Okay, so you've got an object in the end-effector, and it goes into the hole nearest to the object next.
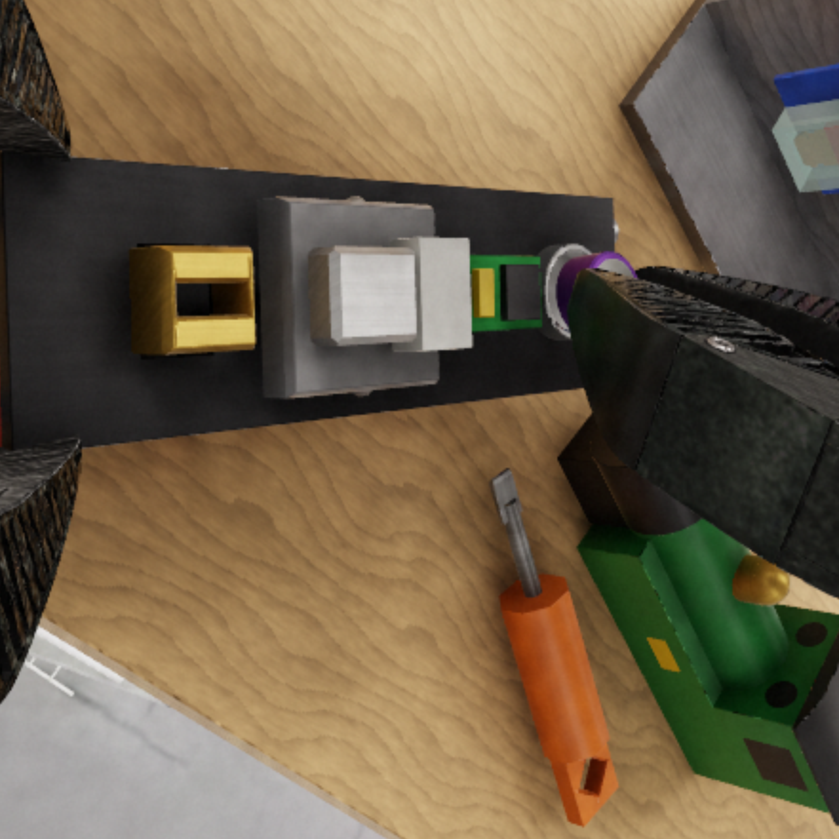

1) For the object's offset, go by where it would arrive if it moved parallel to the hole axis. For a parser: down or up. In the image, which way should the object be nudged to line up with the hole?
up
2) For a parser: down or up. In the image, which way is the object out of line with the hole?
down
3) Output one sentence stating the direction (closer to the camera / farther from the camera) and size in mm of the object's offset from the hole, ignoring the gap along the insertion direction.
The object is 12.2 mm closer to the camera.
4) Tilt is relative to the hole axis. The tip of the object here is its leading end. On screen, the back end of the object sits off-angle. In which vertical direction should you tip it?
Down
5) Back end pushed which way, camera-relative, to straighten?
Away from the camera.
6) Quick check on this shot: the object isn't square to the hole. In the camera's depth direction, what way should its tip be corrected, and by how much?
Toward the camera, 4°
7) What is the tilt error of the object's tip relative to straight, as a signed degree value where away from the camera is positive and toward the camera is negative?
+4°
